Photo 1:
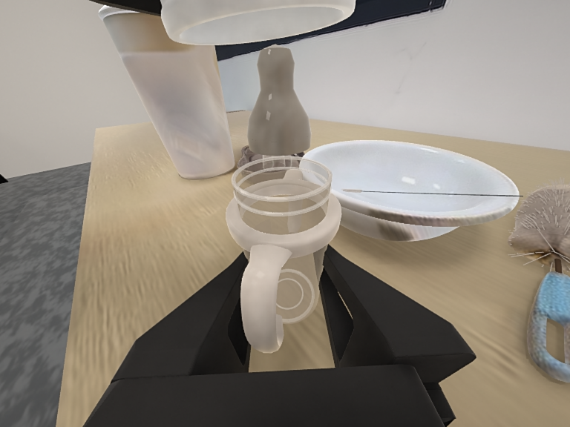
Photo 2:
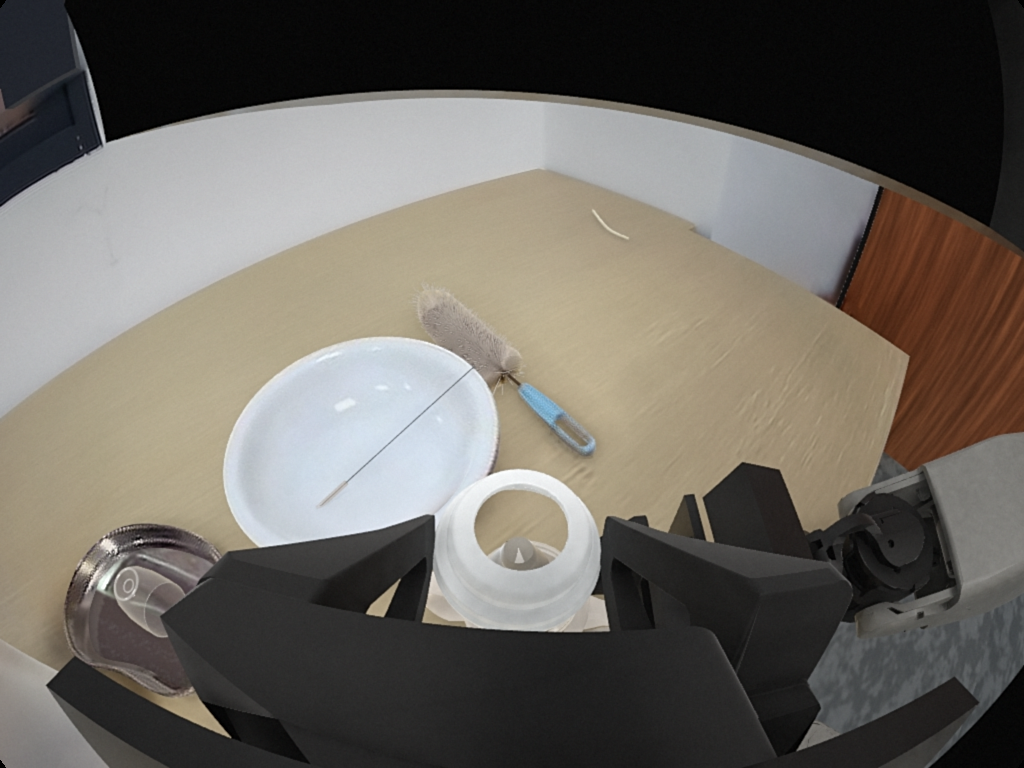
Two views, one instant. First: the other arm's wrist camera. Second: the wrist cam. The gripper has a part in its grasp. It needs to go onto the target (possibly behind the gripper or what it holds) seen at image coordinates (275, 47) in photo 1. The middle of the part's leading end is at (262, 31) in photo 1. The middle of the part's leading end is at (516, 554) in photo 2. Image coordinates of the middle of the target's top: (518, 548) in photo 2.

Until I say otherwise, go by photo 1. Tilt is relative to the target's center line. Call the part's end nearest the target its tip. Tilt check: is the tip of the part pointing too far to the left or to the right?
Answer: right
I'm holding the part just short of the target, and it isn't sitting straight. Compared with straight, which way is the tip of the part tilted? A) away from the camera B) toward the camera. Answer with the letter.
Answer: A
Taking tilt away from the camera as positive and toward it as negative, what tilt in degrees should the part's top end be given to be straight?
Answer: +4°
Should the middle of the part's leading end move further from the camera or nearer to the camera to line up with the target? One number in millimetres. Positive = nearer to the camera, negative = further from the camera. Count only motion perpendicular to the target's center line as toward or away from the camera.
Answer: 1
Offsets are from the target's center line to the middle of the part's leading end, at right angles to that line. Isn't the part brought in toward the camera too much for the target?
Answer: No
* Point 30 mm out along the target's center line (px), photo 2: (518, 502)
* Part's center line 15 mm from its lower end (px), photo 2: (519, 537)
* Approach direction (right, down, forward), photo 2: [0.02, 0.72, 0.70]
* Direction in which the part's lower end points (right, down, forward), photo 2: [-0.05, 0.66, 0.75]
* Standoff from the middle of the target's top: 4 mm
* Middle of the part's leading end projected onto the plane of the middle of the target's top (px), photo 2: (516, 559)
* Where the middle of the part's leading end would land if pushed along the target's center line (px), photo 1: (263, 48)
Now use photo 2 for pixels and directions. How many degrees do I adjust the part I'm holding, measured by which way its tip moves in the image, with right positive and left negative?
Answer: 4°
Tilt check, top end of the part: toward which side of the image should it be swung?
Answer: Left
